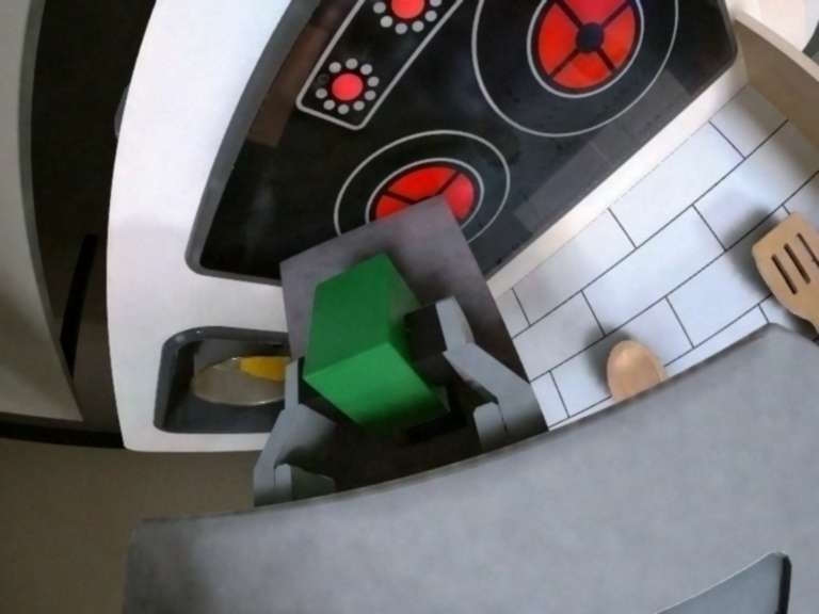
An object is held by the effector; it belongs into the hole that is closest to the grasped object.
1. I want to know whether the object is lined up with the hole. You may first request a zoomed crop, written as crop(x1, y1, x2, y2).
crop(310, 250, 540, 480)
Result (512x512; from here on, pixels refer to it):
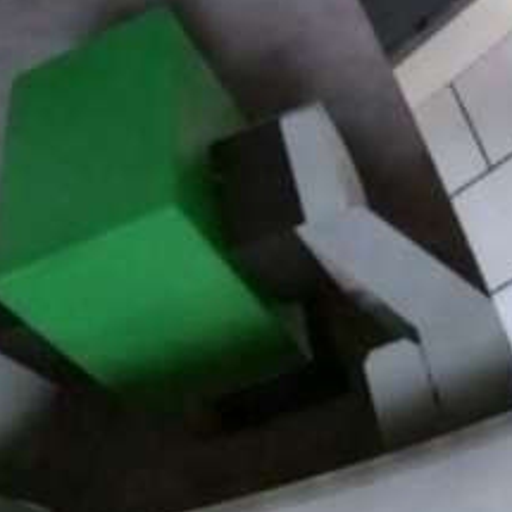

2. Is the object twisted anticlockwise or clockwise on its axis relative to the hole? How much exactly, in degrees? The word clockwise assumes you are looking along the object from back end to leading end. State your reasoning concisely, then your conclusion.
Across its leading end, its midline runs from (142, 314) to (295, 256)
Matched to the hole, that would run from (142, 319) to (294, 252)
So it's rolled about 4° clockwise
Answer: clockwise, 4 deg

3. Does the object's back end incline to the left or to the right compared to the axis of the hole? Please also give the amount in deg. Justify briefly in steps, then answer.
Leading end at (216, 286)
30 mm back along its center line: (107, 165)
If it were straight, that would be at (150, 224)
The difference has a component of 52.6 px to the left
At about 7.66 px/mm, that's 52.6 / 7.66 = 6.9 mm
Its back end leans asin(6.9 / 30) = 13° that way, so its leading end points to the right
Answer: left, 13 deg

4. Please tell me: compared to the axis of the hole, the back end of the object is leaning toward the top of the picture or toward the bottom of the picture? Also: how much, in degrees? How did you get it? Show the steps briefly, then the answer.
Leading end at (216, 286)
30 mm back along its center line: (107, 165)
If it were straight, that would be at (150, 224)
The difference has a component of 70.4 px toward the top of the picture
At about 7.63 px/mm, that's 70.4 / 7.63 = 9.2 mm
Its back end leans asin(9.2 / 30) = 18° that way, so its leading end points toward the bottom of the picture
Answer: up, 18 deg

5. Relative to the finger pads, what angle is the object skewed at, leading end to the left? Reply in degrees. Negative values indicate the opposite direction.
-2

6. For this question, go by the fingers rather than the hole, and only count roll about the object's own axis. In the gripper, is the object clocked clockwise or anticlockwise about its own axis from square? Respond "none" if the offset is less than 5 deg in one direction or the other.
none

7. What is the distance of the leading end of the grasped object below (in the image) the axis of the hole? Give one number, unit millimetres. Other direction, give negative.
0.1

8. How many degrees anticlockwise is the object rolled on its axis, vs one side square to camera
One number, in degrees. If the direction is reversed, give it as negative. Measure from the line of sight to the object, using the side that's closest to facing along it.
-28

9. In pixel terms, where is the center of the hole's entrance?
(239, 311)

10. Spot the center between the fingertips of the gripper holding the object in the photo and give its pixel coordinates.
(143, 193)

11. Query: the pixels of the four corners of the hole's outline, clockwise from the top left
(139, 237), (278, 184), (351, 391), (196, 443)

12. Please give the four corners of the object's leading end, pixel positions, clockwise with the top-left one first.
(140, 223), (279, 166), (315, 366), (146, 421)

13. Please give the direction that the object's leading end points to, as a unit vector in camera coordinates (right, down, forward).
[0.46, 0.64, 0.62]

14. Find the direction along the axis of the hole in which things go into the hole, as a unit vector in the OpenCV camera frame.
[0.26, 0.42, 0.87]

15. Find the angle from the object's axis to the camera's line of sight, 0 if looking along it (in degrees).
43 deg

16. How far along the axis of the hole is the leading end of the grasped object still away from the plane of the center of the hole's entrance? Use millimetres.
17.3 mm

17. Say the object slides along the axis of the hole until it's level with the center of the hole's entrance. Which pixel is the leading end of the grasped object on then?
(243, 311)

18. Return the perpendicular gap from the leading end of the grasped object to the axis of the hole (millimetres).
0.7 mm
